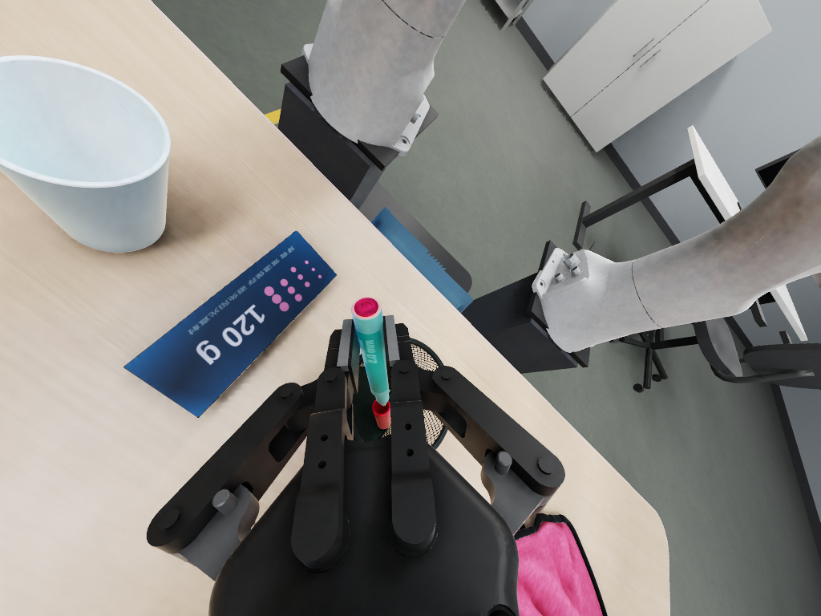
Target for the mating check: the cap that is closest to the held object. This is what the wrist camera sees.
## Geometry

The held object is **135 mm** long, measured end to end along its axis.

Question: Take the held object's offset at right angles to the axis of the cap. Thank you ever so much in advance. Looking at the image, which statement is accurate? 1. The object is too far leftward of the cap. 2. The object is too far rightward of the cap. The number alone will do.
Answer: 2
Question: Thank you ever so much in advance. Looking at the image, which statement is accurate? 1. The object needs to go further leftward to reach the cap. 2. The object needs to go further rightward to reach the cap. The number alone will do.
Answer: 1
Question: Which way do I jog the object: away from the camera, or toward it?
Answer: away
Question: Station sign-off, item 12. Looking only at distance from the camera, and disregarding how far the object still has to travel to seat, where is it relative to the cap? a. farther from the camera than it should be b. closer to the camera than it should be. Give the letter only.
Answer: b
